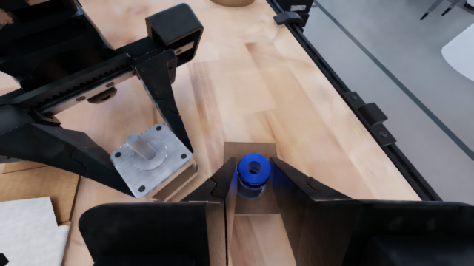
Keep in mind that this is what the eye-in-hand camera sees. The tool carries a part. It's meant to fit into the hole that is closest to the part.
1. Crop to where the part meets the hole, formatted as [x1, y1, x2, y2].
[210, 120, 310, 220]
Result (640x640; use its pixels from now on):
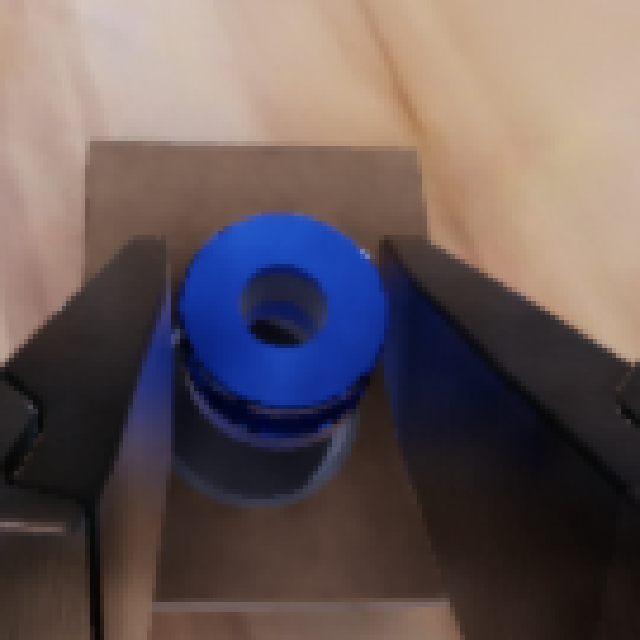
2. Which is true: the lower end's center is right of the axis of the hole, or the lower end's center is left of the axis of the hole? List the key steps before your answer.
Lower end at (275, 354), hole at (253, 392)
Gap along the axis ≈ 8.2 mm
Pushed straight in, it lands at (263, 372)
Its miss has a component of 10.7 px right
Scale that way ≈ 8.72 px/mm
Offset = 10.7 / 8.72 = 1.2 mm
Answer: right
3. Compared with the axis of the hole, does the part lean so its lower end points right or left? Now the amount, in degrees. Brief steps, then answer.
Lower end at (275, 354)
10 mm back along its center line: (280, 320)
If it were straight, that would be at (292, 329)
The difference has a component of 10.7 px left
At about 10.02 px/mm, that's 10.7 / 10.02 = 1.1 mm
Its top leans asin(1.1 / 10) = 6° that way, so its lower end points right
Answer: right, 6°
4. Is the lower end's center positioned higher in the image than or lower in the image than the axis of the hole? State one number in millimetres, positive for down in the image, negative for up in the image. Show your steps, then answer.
Lower end at (275, 354), hole at (253, 392)
Gap along the axis ≈ 8.2 mm
Pushed straight in, it lands at (263, 372)
Its miss has a component of 20.3 px up in the image
Scale that way ≈ 8.9 px/mm
Offset = 20.3 / 8.9 = 2.3 mm
Answer: -2.3
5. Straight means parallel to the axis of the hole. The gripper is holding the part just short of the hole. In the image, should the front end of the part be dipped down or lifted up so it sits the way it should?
up
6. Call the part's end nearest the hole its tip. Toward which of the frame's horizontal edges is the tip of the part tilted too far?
Toward the bottom edge
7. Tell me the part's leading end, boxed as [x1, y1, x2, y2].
[182, 268, 369, 450]
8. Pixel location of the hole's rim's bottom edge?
(257, 497)
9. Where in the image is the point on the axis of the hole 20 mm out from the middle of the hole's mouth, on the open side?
(284, 347)
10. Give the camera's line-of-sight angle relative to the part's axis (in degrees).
20°
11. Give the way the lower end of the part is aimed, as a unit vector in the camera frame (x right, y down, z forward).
[0.03, 0.57, 0.82]
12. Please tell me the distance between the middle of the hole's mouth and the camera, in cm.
11.9 cm
